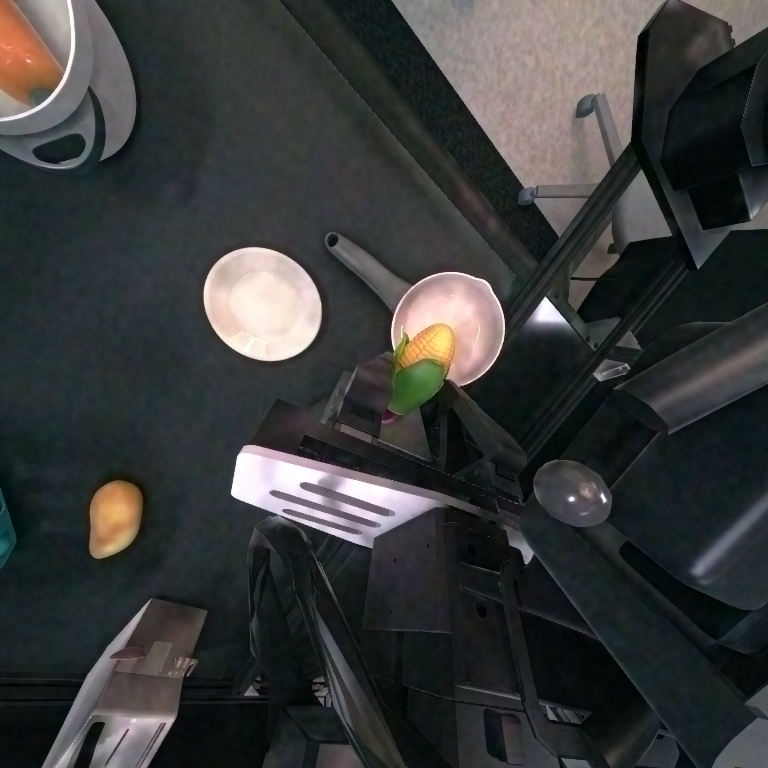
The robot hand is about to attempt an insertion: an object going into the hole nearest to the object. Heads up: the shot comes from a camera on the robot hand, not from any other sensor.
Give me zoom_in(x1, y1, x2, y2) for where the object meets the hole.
zoom_in(250, 280, 460, 490)
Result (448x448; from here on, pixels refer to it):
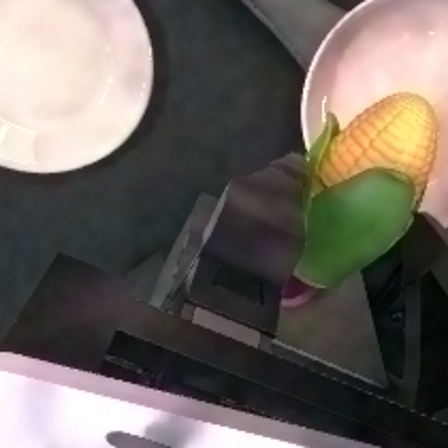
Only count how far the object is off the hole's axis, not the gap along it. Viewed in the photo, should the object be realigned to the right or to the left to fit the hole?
Left
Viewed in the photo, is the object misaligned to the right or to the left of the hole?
Right
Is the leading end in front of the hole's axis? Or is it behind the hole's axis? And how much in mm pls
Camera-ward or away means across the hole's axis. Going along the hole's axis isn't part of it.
in front, 3 mm
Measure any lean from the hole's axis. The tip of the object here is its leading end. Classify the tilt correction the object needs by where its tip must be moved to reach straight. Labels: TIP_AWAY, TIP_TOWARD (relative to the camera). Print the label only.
TIP_TOWARD
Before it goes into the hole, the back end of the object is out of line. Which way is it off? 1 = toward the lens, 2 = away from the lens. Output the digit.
1
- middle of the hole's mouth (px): (263, 259)
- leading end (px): (308, 268)
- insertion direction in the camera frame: [-0.48, 0.78, 0.41]
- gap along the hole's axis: 9 mm
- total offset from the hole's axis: 17 mm
